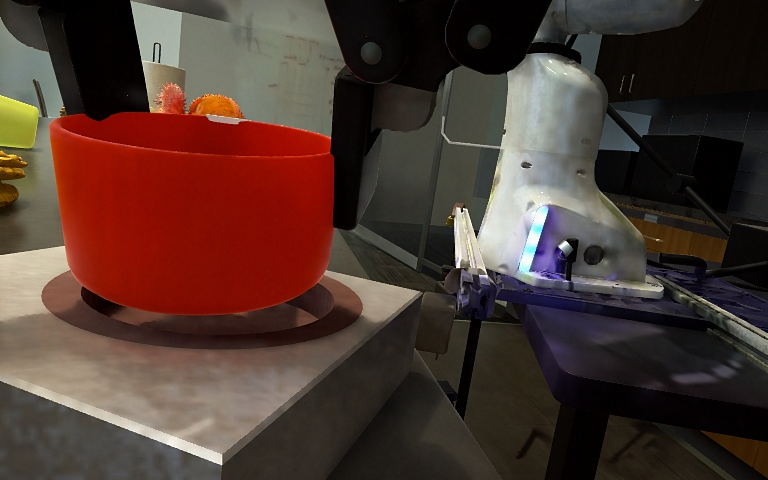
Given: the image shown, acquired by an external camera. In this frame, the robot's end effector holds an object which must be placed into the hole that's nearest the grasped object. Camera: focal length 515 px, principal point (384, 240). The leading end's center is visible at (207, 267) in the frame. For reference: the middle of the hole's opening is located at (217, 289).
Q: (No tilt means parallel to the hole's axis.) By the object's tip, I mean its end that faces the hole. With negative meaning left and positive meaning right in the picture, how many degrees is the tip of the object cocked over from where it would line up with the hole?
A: 3°

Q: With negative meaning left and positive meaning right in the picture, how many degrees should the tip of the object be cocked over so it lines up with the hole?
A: -3°

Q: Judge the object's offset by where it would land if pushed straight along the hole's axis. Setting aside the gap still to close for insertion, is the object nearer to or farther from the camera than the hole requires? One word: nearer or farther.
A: nearer

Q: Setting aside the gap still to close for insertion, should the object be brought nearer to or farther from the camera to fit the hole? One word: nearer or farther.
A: farther

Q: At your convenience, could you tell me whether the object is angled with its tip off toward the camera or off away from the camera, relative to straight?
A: Away

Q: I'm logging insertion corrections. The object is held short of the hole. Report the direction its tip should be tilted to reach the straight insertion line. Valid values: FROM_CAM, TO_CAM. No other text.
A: TO_CAM
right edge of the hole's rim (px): (332, 295)
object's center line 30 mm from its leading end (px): (210, 146)
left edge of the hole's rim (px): (84, 283)
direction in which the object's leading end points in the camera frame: [-0.12, 0.94, 0.30]
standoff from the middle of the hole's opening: 8 mm
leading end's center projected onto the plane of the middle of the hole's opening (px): (205, 297)
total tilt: 8°
